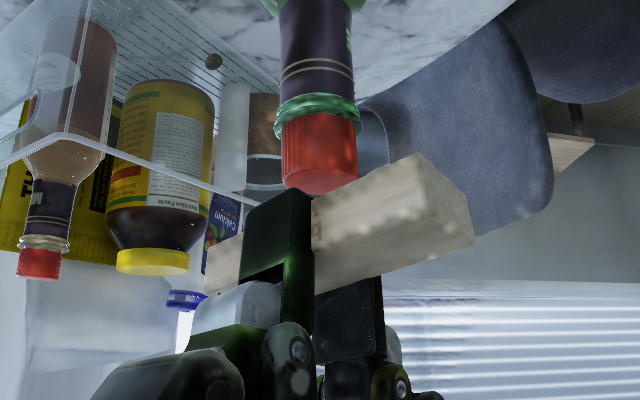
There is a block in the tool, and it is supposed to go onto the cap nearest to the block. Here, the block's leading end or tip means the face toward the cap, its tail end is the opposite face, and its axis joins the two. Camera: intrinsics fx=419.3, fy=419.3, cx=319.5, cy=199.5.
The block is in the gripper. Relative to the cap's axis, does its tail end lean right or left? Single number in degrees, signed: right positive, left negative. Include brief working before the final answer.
Leading end at (321, 221)
10 mm back along its center line: (322, 253)
If it were straight, that would be at (322, 256)
The difference has a component of 0.2 px right
At about 3.61 px/mm, that's 0.2 / 3.61 = 0.1 mm
Its tail end leans asin(0.1 / 10) = 1° that way, so its leading end points left
=> +1
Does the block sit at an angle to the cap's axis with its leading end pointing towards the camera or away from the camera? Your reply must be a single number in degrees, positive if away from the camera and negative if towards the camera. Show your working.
Leading end at (321, 221)
10 mm back along its center line: (322, 253)
If it were straight, that would be at (322, 256)
The difference has a component of 1.6 px towards the camera
At about 0.71 px/mm, that's 1.6 / 0.71 = 2.3 mm
Its tail end leans asin(2.3 / 10) = 13° that way, so its leading end points away from the camera
=> +13
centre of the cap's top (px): (319, 183)
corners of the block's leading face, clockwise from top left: (206, 246), (414, 145), (463, 190), (265, 268)
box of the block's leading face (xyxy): [206, 145, 463, 268]
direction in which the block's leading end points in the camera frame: [-0.02, -0.85, 0.52]
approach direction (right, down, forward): [-0.02, -0.95, 0.32]
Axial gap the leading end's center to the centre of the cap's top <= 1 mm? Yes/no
no
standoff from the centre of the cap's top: 11.9 mm
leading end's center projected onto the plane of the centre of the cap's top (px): (320, 182)
